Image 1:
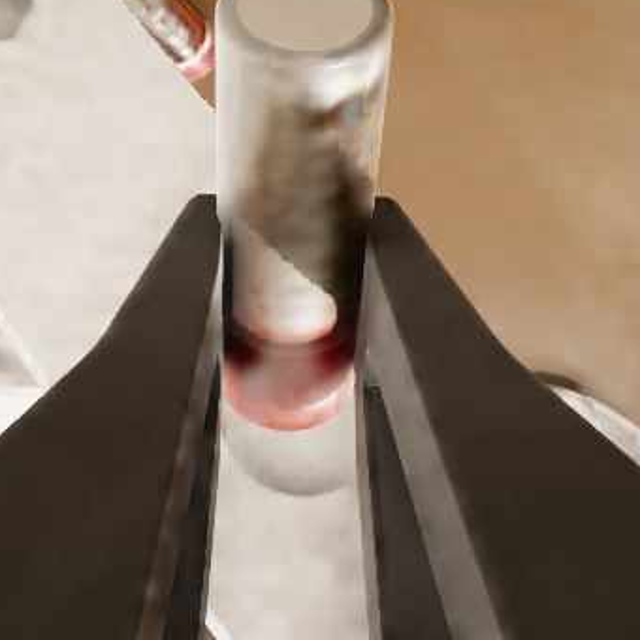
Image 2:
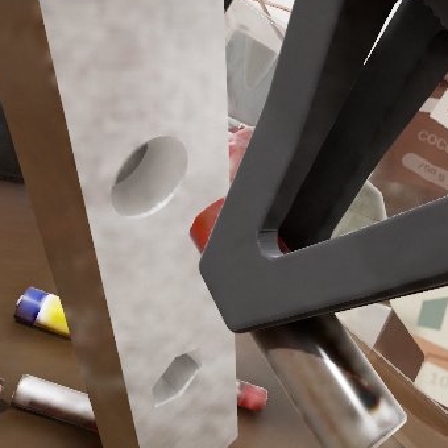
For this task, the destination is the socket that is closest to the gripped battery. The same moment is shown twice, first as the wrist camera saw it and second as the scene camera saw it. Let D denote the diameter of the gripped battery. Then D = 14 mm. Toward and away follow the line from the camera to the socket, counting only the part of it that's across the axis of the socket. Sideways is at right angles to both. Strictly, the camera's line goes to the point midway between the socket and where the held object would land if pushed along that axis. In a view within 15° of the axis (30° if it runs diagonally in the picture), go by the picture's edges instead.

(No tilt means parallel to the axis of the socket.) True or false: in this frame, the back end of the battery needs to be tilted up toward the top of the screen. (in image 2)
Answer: True

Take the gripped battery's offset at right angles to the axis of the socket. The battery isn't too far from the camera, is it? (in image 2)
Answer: Yes, it is.

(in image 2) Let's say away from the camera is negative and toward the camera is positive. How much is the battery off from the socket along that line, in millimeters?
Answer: -1.4 mm

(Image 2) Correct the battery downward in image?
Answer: Yes

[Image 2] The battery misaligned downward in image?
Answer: No

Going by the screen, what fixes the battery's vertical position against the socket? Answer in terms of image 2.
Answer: Bring it lower
